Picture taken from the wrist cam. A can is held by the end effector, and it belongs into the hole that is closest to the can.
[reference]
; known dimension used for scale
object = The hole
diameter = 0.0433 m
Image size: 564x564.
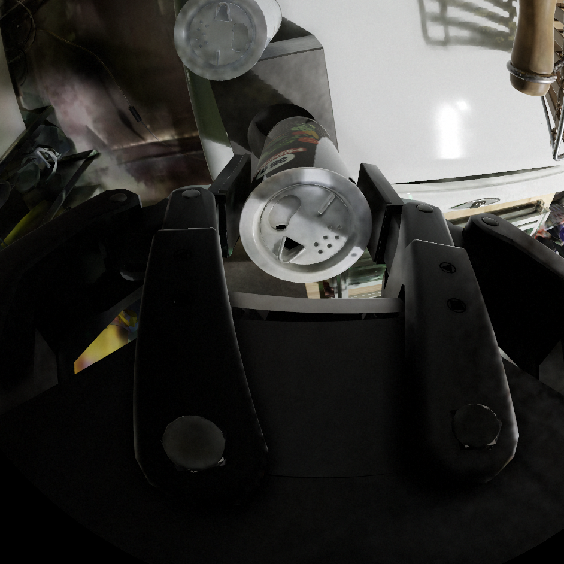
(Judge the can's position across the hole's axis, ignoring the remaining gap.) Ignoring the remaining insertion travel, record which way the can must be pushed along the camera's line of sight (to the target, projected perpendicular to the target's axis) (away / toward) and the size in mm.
Toward, 6 mm
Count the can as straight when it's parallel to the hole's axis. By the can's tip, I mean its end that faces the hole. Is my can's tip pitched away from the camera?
Yes.
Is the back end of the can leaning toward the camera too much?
Yes
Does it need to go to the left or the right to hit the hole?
left
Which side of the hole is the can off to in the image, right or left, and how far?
Right, 8 mm
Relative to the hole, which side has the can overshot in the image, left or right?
Right
